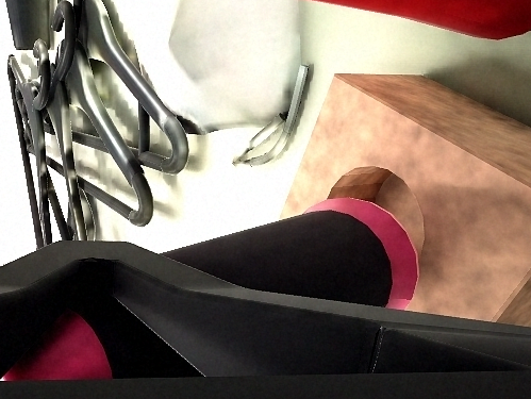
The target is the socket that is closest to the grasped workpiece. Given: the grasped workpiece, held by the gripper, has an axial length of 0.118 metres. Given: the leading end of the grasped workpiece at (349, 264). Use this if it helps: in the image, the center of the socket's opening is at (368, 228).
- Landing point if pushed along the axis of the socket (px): (397, 255)

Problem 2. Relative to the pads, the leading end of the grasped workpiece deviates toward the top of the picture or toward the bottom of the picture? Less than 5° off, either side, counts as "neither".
neither

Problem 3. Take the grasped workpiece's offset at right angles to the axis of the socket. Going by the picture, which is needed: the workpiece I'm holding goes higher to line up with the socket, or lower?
higher

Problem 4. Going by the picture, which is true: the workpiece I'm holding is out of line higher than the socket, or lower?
lower
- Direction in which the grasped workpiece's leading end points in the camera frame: [0.72, -0.14, 0.68]
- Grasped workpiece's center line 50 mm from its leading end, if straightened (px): (206, 291)
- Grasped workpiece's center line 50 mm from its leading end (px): (253, 306)

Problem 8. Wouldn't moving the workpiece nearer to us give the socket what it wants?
No

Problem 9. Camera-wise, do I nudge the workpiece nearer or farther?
farther
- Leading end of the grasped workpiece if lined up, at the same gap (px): (321, 235)

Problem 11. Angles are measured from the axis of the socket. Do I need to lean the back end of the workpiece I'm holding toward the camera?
No.

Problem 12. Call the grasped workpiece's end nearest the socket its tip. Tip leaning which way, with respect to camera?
Away from the camera.

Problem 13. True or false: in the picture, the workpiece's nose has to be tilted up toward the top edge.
False

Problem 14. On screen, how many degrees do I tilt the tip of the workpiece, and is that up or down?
6°, down
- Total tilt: 19°
